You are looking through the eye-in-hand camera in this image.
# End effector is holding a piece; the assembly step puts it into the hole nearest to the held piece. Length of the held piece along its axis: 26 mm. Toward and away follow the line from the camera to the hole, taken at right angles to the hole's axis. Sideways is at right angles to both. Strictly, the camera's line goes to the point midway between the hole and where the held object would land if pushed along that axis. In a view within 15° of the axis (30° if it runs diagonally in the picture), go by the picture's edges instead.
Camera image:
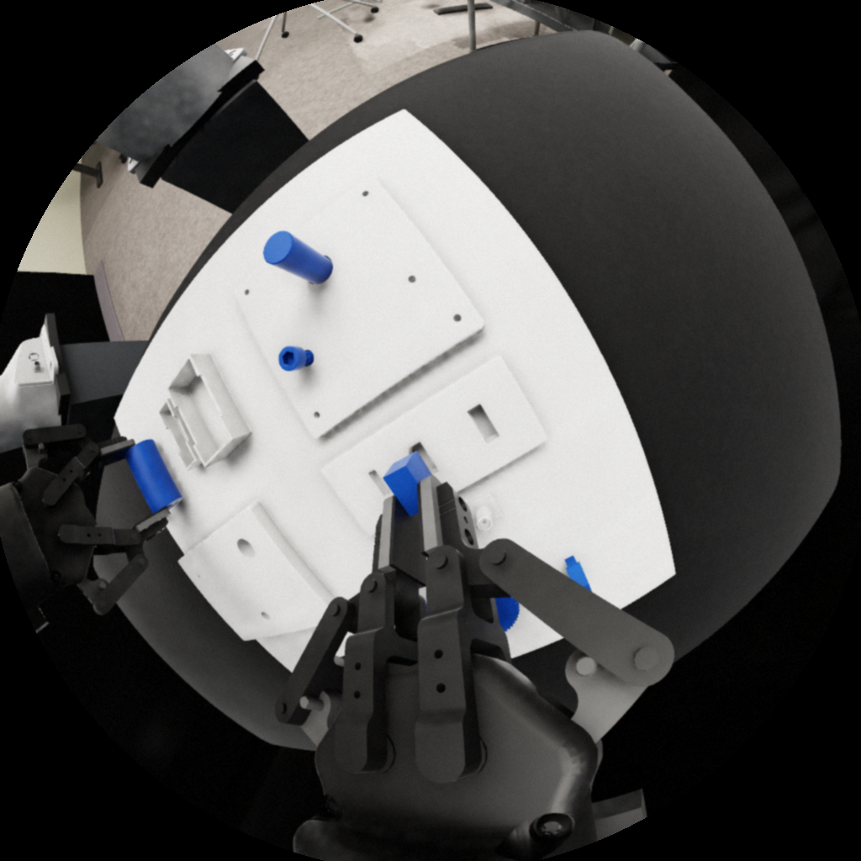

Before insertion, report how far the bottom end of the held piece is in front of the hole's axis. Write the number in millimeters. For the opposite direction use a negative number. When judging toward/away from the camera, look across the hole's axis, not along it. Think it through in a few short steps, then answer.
Leading end at (419, 468), hole at (421, 461)
Gap along the axis ≈ 8.7 mm
Pushed straight in, it lands at (421, 462)
Its miss has a component of 1.1 px away from the viewer
Scale that way ≈ 1.81 px/mm
Offset = 1.1 / 1.81 = 0.6 mm
So: -0.6
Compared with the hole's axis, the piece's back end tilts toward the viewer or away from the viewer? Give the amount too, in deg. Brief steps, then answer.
If it were straight, the piece would be seen about 21° from end-on
It's seen about 25° from end-on
Its back end leans 25 - 21 = 4° away from the viewer, so its leading end points toward the viewer
So: away, 4°
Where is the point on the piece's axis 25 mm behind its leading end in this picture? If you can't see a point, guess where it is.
(408, 491)
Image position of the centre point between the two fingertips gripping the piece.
(421, 510)
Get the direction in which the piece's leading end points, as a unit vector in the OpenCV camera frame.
[0.15, -0.27, 0.95]
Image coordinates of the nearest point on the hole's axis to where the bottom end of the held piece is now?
(419, 466)
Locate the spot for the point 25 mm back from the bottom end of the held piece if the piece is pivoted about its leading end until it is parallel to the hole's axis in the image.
(410, 488)
